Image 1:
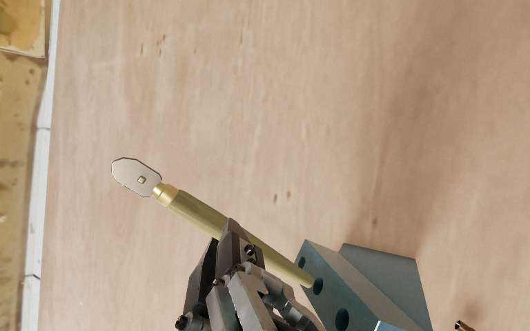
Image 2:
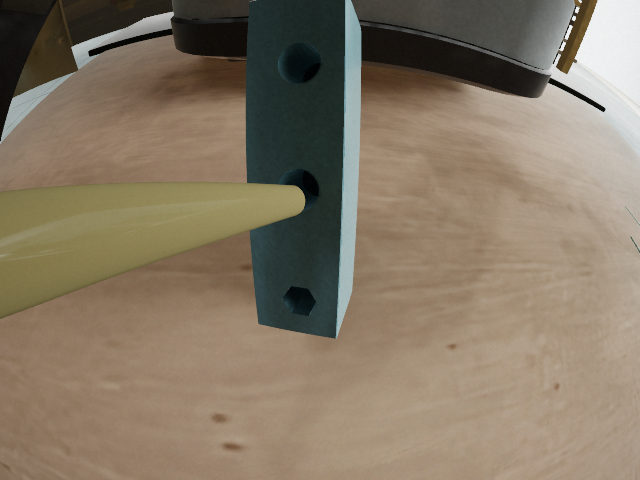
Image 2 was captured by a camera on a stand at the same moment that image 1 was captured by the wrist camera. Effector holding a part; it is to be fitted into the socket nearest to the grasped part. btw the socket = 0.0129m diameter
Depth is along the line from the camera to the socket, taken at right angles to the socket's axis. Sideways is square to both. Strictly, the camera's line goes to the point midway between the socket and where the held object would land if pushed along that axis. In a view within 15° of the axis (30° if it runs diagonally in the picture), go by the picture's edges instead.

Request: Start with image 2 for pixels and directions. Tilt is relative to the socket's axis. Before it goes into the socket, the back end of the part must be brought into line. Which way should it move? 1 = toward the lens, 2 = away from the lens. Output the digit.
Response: 1
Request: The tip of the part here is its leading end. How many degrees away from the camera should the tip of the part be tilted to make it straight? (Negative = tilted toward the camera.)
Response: 6°
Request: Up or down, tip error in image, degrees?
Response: Down 12°
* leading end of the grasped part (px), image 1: [309, 282]
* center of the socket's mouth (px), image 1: [318, 285]
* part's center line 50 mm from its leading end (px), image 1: [256, 249]
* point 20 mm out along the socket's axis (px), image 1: [293, 276]
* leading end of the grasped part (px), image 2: [291, 200]
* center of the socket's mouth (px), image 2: [297, 190]
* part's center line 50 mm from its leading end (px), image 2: [117, 228]
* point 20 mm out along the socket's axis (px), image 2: [270, 204]
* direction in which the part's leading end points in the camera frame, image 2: [0.43, -0.18, 0.88]
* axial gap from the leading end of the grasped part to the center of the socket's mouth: 6.1 mm
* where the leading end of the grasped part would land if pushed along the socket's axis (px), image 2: [298, 196]
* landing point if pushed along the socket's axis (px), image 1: [316, 284]
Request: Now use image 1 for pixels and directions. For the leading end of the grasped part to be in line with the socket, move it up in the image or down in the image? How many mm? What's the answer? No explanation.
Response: down, 0.4 mm
